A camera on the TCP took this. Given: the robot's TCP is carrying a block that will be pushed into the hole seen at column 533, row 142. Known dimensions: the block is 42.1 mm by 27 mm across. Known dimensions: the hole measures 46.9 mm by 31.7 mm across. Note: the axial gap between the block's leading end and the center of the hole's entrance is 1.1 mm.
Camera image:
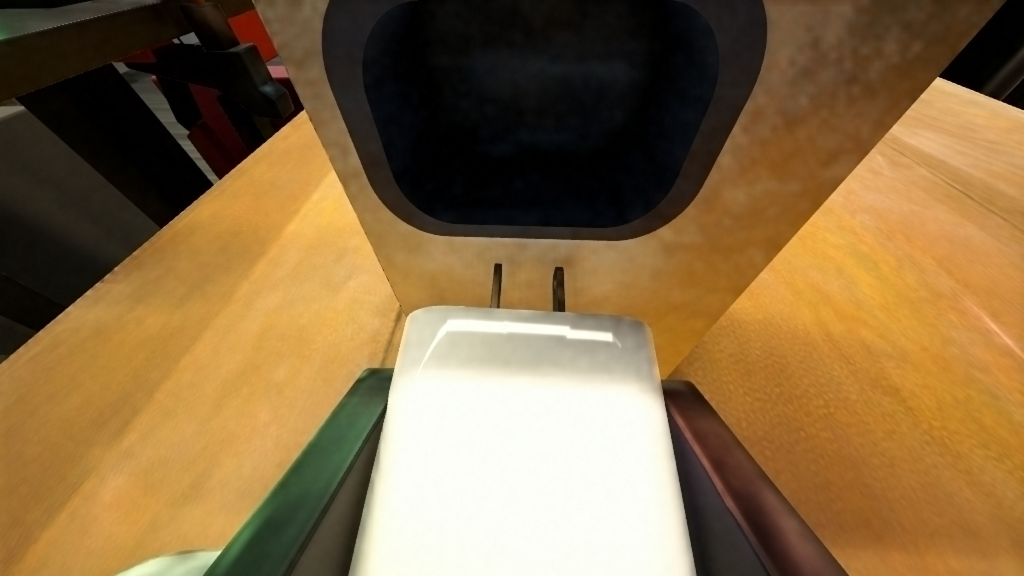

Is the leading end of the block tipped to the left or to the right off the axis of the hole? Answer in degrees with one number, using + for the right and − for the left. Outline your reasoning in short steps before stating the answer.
Leading end at [528, 269]
30 mm back along its center line: [523, 420]
If it were straight, that would be at [524, 412]
The difference has a component of 0.5 px to the left
At about 6.27 px/mm, that's 0.5 / 6.27 = 0.1 mm
Its rear end leans asin(0.1 / 30) = 0° that way
Final answer: 0
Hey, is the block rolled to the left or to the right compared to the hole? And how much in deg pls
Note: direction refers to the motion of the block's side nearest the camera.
3 degrees right
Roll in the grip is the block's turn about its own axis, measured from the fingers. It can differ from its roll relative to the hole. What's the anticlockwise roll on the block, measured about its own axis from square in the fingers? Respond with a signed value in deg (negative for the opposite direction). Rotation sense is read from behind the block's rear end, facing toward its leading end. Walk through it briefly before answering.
Across its leading end, its midline runs from [495, 267] to [561, 271]
Square in the fingers, that would run from [495, 267] to [561, 270]
So it's rolled about 1° clockwise
Final answer: -1
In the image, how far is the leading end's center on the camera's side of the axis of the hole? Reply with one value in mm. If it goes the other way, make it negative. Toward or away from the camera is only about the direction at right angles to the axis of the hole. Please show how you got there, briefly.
Leading end at [528, 269], hole at [533, 142]
Gap along the axis ≈ 1.1 mm
Pushed straight in, it lands at [528, 265]
Its miss has a component of 118.8 px further from the camera
Scale that way ≈ 4.47 px/mm
Offset = 118.8 / 4.47 = 26.6 mm
Final answer: -26.6
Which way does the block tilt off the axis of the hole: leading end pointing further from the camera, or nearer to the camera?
Nearer
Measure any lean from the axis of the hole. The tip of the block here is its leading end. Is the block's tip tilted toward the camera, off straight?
Yes.
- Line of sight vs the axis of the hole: 25 degrees
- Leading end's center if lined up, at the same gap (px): [533, 146]
